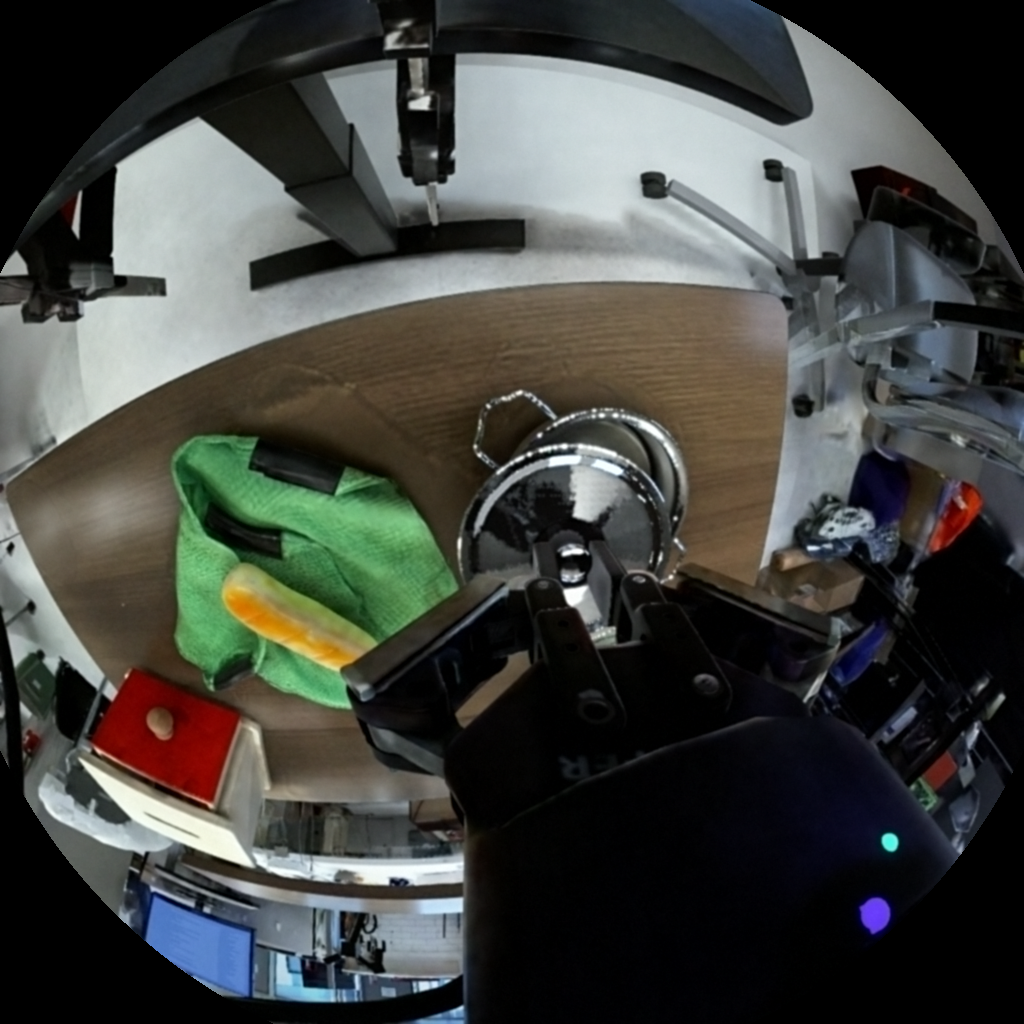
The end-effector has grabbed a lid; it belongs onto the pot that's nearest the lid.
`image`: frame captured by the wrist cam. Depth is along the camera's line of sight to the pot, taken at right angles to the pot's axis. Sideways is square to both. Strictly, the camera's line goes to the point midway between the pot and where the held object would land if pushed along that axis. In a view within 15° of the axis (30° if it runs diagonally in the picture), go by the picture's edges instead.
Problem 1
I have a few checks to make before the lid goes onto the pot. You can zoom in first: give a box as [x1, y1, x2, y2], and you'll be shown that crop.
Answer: [310, 240, 850, 780]
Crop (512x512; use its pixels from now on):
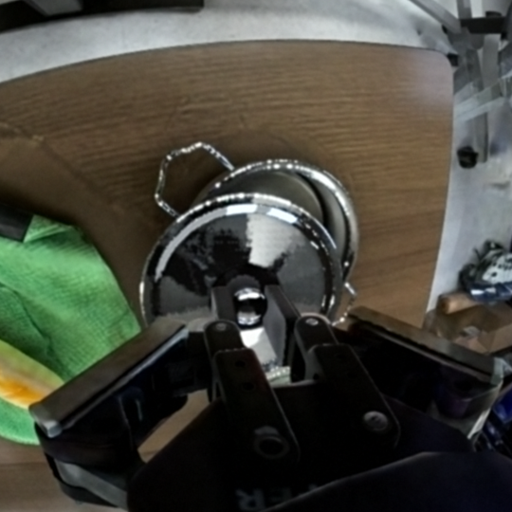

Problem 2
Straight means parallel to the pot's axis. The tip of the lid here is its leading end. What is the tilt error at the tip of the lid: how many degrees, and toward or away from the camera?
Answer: 11° away from the camera

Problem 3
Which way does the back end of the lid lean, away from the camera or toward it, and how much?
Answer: Toward the camera, 11 degrees.

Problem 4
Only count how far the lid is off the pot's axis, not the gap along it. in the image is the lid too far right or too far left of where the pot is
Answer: too far left

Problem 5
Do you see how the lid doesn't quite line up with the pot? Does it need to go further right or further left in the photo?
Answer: It needs to go further right.

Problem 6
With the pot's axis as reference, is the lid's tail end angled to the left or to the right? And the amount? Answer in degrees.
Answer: 2° left

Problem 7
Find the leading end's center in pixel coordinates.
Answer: (244, 296)

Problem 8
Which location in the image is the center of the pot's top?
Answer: (276, 259)

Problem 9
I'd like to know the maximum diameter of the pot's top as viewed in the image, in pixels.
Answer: 196

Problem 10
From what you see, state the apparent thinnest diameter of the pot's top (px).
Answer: 165

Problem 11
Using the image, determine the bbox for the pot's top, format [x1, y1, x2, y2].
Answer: [177, 159, 360, 338]

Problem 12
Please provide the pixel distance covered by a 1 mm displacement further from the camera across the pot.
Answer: 1.7

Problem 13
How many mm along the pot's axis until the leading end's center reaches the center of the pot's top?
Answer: 12.6 mm

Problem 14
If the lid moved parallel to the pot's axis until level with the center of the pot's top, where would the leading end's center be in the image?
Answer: (237, 283)
